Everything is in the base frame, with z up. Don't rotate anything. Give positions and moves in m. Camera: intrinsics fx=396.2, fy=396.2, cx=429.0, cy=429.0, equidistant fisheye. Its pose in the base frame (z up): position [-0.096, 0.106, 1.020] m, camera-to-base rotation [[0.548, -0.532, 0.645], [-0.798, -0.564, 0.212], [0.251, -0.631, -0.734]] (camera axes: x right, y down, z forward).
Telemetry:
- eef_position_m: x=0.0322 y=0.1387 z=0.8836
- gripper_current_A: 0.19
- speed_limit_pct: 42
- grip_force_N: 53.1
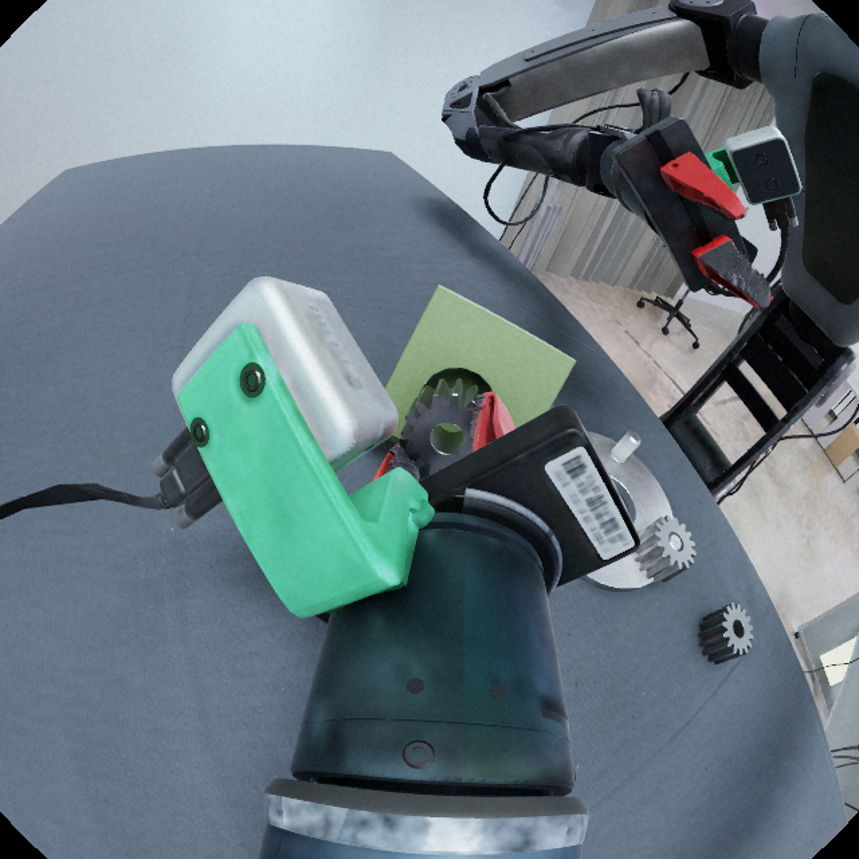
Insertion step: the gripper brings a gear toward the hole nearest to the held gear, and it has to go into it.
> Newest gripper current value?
0.19 A
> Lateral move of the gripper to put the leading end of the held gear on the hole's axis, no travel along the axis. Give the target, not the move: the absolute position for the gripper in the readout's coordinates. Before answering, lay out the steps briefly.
Now at x=0.0322 y=0.1387 z=0.8836
Move by x=0.0015 y=0.0006 z=0.0025
x: 0.0322 + 0.0015 = 0.0337
y: 0.1387 + 0.0006 = 0.1393
z: 0.8836 + 0.0025 = 0.8861
Answer: x=0.0337 y=0.1393 z=0.8861
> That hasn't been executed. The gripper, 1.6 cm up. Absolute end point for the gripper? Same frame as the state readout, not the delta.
x=0.0322 y=0.1387 z=0.8996
